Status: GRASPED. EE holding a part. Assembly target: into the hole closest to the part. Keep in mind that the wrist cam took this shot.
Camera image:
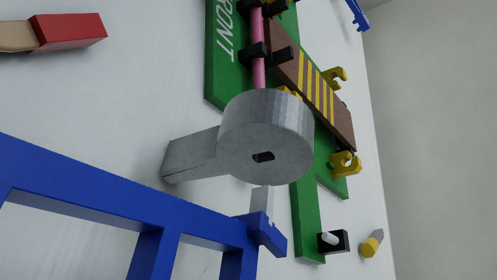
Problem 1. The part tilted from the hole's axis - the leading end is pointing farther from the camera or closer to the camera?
Closer
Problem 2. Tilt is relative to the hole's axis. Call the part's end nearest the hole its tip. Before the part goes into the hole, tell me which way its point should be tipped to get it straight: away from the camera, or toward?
Away
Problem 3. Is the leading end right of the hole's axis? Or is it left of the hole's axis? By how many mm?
2.0 mm right
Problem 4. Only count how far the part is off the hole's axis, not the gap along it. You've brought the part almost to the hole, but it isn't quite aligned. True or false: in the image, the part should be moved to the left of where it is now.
True
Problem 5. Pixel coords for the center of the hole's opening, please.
x=263, y=157
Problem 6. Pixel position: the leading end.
x=263, y=189
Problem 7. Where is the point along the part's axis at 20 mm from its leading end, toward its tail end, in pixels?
x=259, y=229
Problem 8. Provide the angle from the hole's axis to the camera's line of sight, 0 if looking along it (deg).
50
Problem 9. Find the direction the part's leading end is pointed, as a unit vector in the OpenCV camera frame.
[0.11, -0.76, 0.64]
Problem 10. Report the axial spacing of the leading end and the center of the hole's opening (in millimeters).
20.1
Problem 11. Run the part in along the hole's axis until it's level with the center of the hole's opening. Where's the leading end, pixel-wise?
x=267, y=155
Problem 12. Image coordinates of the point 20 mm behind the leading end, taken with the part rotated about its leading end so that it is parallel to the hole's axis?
x=258, y=228
